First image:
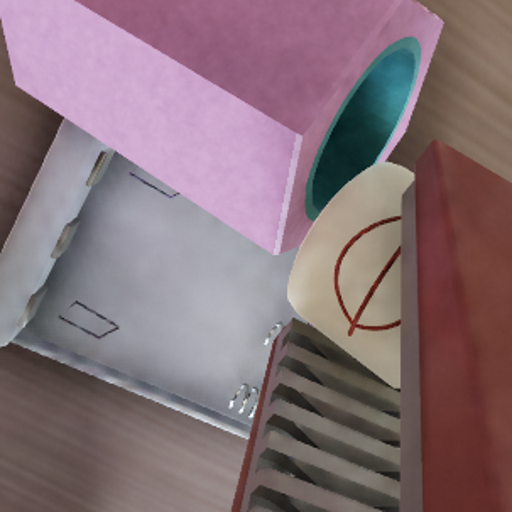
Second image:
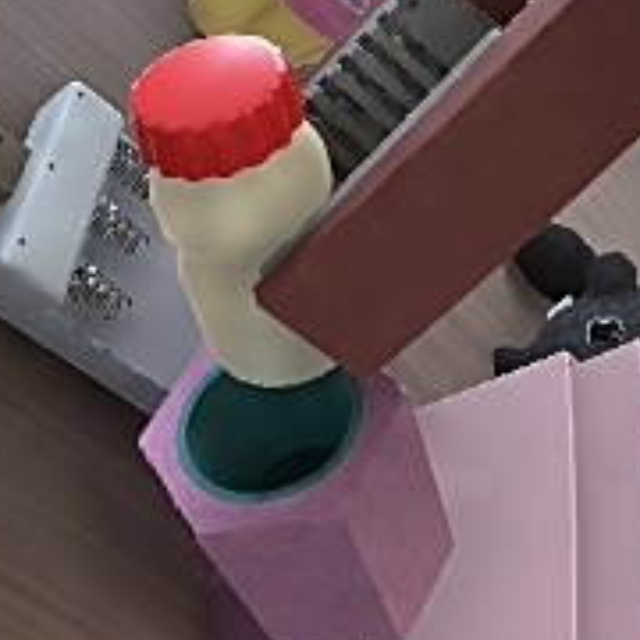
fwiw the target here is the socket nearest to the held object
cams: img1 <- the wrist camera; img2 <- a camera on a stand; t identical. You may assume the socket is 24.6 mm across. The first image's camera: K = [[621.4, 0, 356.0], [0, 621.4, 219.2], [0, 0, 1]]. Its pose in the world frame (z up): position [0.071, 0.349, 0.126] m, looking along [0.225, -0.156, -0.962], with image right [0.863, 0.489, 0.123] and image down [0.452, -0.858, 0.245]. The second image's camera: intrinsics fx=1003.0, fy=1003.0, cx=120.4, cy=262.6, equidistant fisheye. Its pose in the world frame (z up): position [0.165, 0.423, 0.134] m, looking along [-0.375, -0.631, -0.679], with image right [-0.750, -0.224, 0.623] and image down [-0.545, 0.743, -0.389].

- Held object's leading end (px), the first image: (337,230)
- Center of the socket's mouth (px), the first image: (365,133)
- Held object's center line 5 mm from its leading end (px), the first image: (368,252)
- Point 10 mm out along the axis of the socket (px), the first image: (430,170)
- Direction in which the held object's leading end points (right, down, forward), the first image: [-0.79, -0.54, 0.29]
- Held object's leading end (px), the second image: (287,329)
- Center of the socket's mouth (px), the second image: (267,418)
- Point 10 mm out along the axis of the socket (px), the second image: (245,377)
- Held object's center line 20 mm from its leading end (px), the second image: (256,230)
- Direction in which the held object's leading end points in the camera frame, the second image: [0.32, 0.69, 0.65]
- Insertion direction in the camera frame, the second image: [0.40, 0.66, 0.64]
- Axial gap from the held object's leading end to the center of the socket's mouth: 3.9 mm
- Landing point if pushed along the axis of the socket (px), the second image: (295,345)
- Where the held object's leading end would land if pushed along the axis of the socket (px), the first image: (313,215)
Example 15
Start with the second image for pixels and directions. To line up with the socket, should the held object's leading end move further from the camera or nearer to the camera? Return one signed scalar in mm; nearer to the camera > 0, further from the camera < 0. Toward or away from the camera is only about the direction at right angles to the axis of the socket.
10.0
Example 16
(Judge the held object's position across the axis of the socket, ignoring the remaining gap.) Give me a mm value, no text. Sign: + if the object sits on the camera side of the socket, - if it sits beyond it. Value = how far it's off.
-10.0
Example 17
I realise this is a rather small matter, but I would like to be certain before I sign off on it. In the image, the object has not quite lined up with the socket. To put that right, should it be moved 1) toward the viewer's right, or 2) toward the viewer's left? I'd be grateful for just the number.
2
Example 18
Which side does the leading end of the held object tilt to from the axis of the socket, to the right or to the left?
Left
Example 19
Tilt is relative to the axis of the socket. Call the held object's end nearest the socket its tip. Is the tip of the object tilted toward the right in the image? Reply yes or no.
no
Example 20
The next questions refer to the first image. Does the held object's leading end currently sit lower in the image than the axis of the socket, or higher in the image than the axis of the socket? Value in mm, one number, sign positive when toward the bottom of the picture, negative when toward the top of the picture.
12.8
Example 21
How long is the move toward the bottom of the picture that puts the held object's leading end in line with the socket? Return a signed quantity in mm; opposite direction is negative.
-12.8
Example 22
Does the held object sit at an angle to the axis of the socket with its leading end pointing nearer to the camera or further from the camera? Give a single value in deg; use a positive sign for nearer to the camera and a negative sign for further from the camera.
-4.0
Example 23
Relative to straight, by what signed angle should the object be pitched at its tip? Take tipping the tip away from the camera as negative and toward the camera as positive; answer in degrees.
+4.0°
